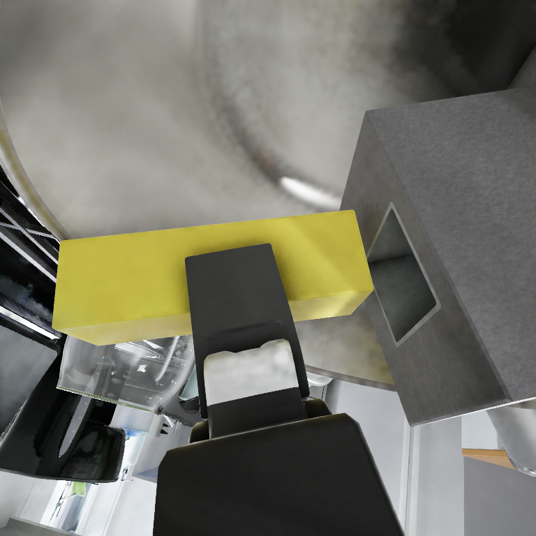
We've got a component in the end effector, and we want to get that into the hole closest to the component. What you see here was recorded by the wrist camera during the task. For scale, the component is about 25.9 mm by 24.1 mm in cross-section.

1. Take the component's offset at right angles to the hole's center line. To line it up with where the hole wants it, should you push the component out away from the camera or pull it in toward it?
Pull in
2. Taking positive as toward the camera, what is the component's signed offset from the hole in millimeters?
-5.3 mm
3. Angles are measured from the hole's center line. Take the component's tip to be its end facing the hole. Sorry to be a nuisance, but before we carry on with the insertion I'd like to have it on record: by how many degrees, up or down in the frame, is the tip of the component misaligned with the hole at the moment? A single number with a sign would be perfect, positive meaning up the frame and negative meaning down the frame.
-4°
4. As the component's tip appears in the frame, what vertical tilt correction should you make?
Tip tilted up
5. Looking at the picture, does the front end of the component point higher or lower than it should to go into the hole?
lower
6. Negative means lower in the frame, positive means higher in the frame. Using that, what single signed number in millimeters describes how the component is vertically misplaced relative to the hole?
+6.2 mm
